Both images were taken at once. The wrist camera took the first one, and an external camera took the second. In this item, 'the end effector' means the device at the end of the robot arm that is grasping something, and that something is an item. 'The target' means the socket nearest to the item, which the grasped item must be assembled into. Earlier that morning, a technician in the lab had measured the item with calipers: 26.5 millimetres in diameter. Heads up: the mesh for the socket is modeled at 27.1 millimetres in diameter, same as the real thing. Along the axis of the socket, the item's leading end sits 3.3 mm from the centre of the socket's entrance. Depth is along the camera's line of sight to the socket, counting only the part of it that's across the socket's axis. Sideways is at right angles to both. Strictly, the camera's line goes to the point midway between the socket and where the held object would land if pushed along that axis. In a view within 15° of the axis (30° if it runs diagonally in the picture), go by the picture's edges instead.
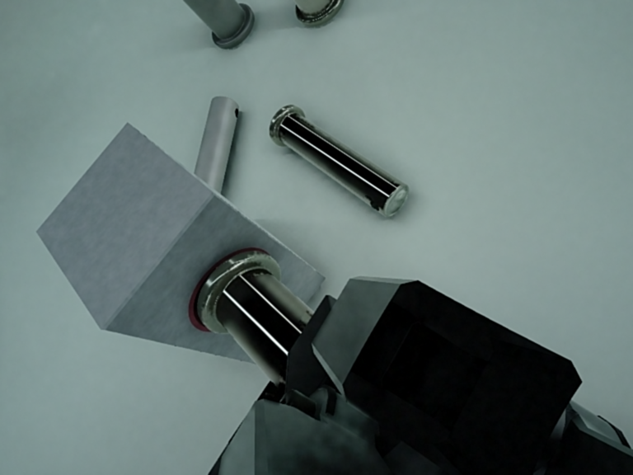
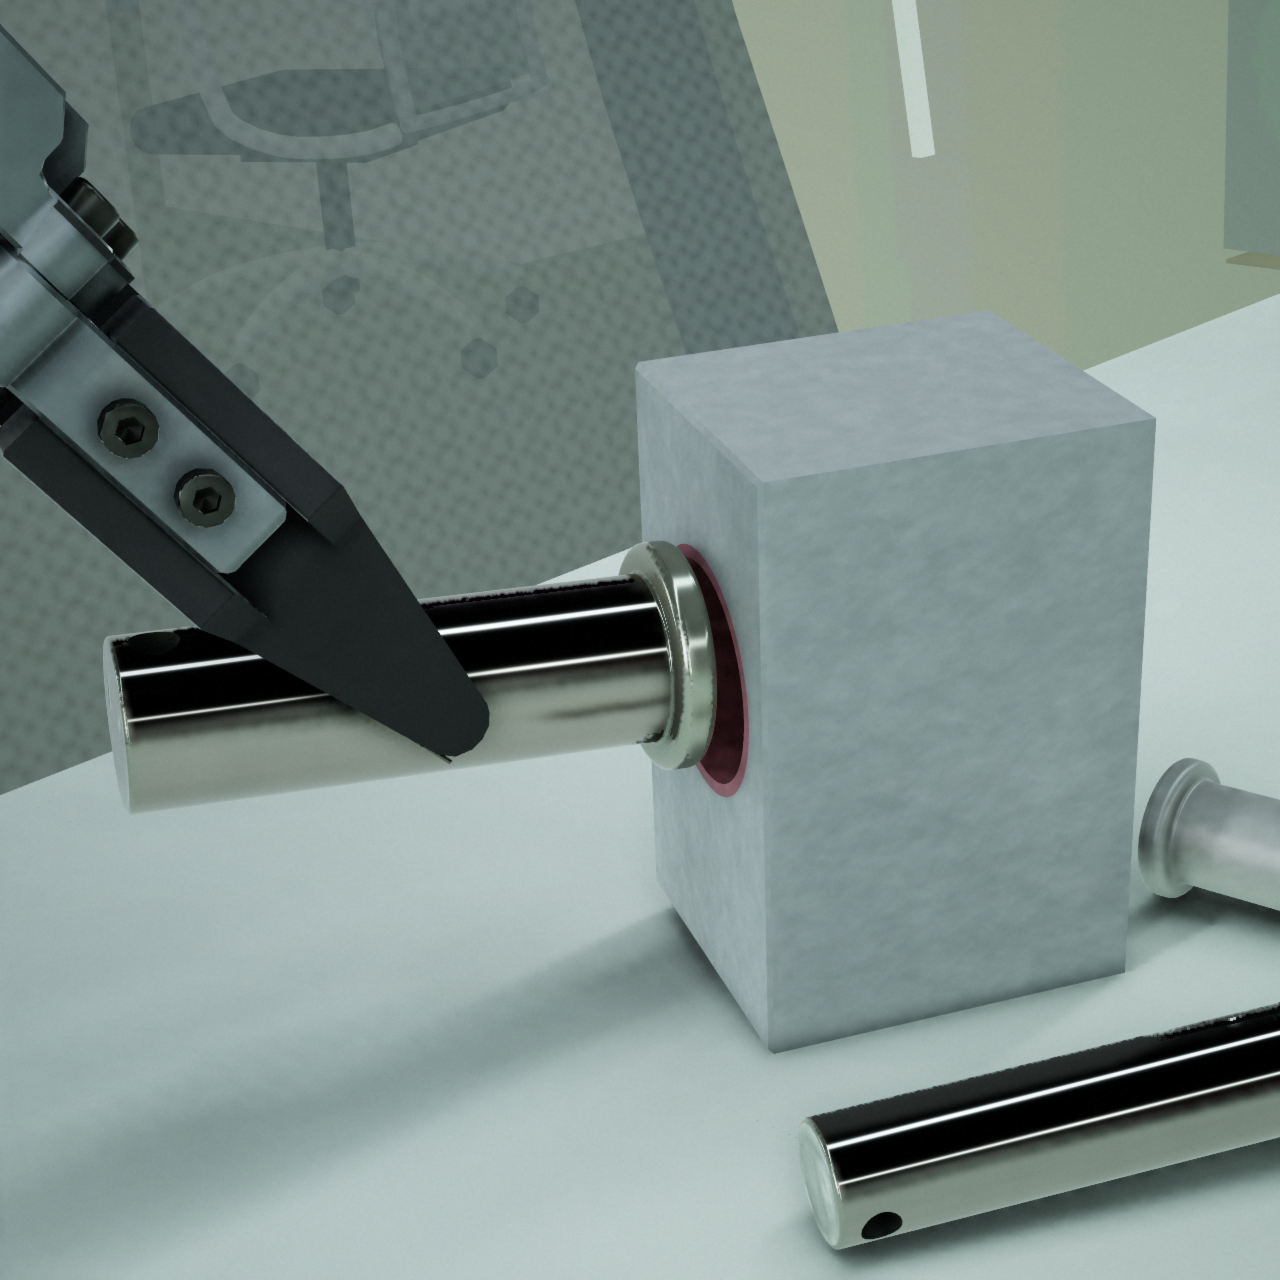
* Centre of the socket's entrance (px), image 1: [234, 290]
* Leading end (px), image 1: [237, 288]
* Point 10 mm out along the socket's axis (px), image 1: [254, 310]
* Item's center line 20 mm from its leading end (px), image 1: [279, 331]
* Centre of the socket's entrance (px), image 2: [703, 670]
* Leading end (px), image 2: [680, 653]
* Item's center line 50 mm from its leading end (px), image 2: [251, 708]
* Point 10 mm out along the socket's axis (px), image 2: [622, 685]
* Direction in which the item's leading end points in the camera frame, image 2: [0.95, -0.12, 0.29]
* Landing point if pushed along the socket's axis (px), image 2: [707, 648]
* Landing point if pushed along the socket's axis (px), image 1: [230, 282]
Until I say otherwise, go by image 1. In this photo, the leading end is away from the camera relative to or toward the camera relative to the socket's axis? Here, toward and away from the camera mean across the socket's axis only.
Toward
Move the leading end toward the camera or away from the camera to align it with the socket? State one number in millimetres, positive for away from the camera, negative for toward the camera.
+4
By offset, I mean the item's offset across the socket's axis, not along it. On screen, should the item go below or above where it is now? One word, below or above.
below
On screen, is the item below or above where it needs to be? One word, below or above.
above
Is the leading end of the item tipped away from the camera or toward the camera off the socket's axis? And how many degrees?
Away, 3°
